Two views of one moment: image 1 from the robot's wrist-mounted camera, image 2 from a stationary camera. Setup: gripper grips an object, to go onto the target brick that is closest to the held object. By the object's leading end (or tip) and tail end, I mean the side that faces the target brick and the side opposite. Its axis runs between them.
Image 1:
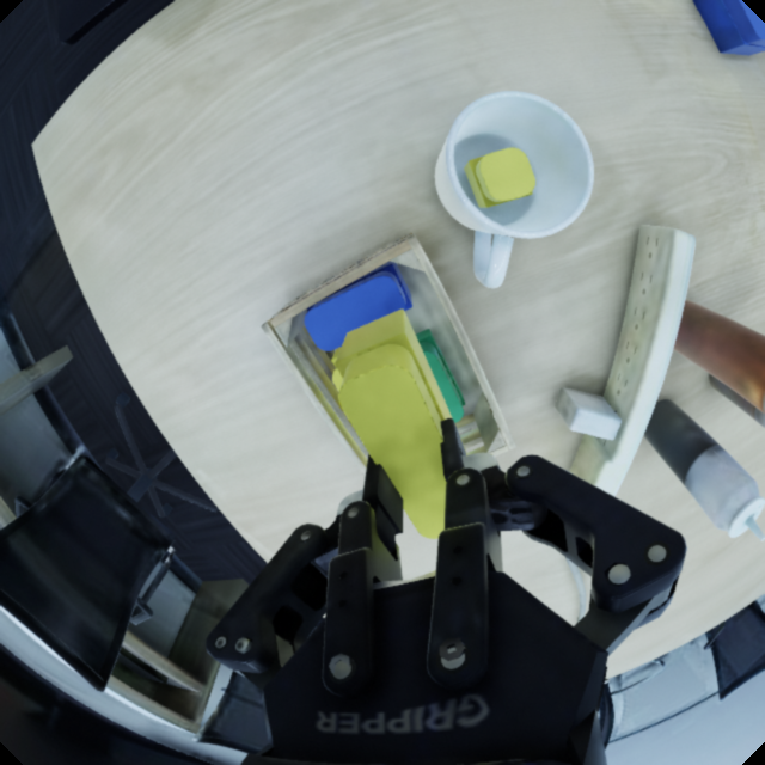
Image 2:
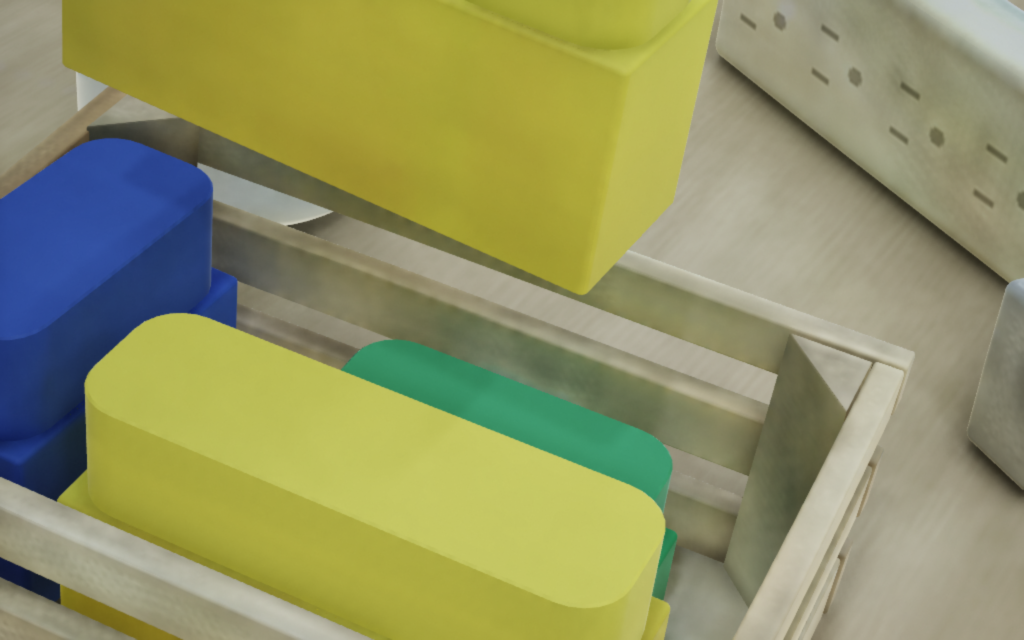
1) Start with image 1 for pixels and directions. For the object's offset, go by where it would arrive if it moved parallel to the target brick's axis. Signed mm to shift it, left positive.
-12.5 mm
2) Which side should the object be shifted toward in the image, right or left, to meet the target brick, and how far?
Right, 12.5 mm
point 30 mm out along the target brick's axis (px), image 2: (513, 289)
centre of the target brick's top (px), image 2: (494, 430)
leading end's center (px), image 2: (364, 132)
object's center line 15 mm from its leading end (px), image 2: (372, 49)
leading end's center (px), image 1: (412, 398)
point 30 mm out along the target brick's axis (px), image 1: (435, 414)
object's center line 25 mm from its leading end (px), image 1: (414, 423)
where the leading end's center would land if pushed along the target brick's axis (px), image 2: (346, 384)
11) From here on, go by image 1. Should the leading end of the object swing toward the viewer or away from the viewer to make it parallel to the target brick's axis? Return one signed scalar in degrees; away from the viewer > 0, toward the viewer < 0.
1
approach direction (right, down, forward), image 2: [-0.10, 0.78, 0.61]
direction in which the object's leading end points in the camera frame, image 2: [-0.13, 0.78, 0.61]
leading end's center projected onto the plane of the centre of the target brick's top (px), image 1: (411, 362)
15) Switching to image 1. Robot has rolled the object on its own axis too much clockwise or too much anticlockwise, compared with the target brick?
clockwise
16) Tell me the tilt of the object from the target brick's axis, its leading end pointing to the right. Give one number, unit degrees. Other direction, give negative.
-1
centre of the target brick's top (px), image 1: (432, 393)
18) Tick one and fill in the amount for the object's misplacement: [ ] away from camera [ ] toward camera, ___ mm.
Toward camera, 24.2 mm
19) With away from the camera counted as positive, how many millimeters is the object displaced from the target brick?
-24.2 mm
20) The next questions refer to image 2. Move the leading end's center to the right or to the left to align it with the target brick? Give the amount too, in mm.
right, 25.9 mm
